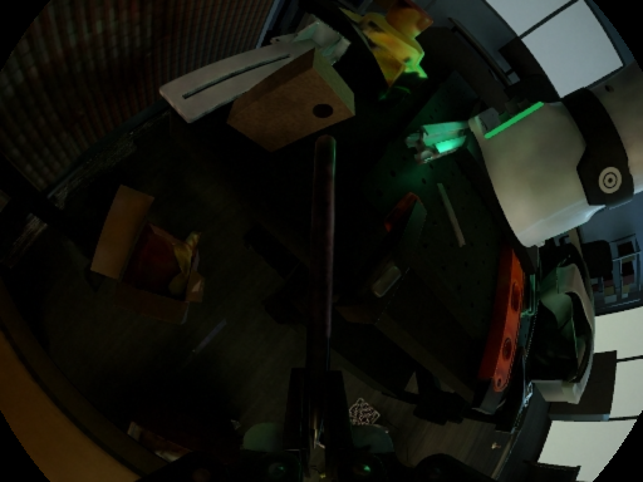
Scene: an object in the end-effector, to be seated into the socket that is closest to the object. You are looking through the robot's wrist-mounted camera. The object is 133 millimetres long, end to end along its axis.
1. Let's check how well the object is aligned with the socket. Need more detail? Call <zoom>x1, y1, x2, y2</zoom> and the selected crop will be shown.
<zoom>280, 80, 410, 210</zoom>
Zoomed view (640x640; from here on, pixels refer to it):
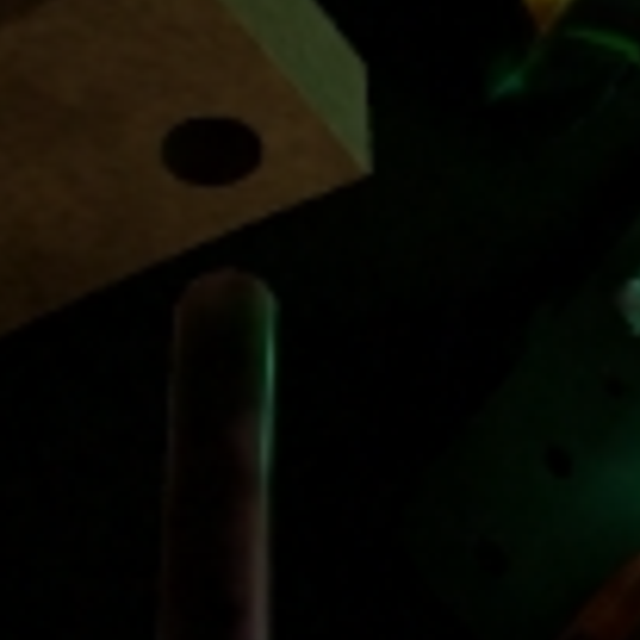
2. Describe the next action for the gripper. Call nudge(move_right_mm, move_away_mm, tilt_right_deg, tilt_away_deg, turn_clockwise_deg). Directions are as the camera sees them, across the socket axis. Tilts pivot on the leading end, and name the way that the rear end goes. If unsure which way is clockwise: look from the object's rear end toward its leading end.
nudge(-2.2, 3.2, -1, -6, 0)
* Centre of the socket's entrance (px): [211, 152]
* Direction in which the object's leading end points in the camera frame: [0.04, -0.98, 0.19]
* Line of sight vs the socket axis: 43°
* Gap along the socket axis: 22 mm
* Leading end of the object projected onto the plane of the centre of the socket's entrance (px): [235, 130]
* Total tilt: 6°
